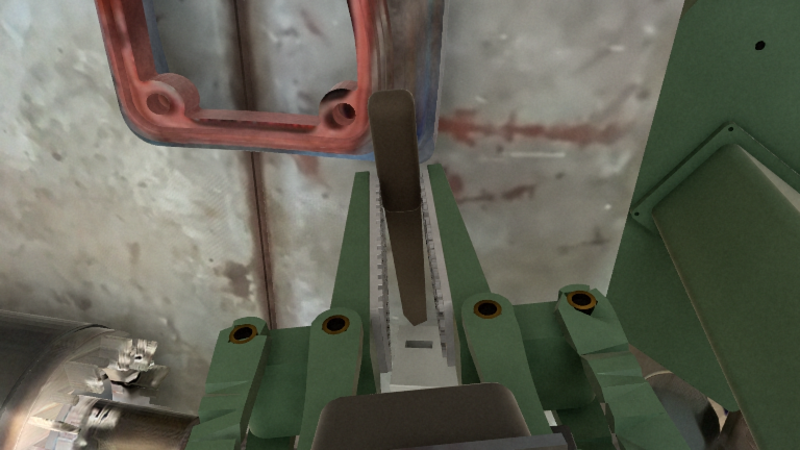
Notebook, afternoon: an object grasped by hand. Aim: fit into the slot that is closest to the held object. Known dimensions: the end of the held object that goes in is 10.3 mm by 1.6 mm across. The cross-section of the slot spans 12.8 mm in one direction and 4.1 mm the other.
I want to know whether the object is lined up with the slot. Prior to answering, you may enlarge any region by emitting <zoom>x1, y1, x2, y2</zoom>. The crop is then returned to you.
<zoom>360, 260, 480, 380</zoom>
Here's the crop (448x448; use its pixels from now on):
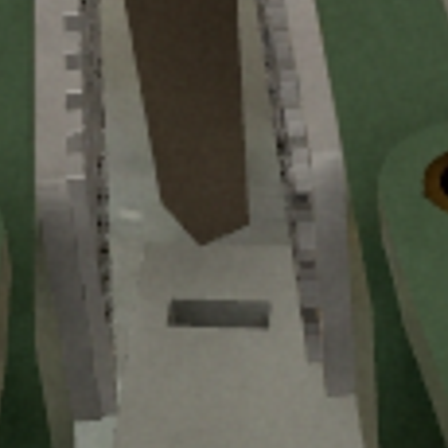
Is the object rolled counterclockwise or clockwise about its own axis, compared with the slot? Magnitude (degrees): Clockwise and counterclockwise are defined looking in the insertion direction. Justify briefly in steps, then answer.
Across its leading end, its midline runs from [195, 242] to [219, 240]
Matched to the slot, that would run from [195, 240] to [219, 242]
So it's rolled about 9° counterclockwise
Answer: 9° counterclockwise
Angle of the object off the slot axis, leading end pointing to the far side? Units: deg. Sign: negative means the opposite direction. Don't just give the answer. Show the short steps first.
Leading end at [207, 241]
30 mm back along its center line: [189, 90]
If it were straight, that would be at [178, 75]
The difference has a component of 16.4 px to the near side
At about 6.84 px/mm, that's 16.4 / 6.84 = 2.4 mm
Its back end leans asin(2.4 / 30) = 5° that way, so its leading end points to the far side
Answer: 5
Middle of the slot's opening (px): [219, 313]
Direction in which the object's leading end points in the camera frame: [0.08, 0.68, 0.73]
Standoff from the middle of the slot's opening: 14.2 mm
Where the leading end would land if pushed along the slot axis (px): [219, 311]
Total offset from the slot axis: 0.4 mm
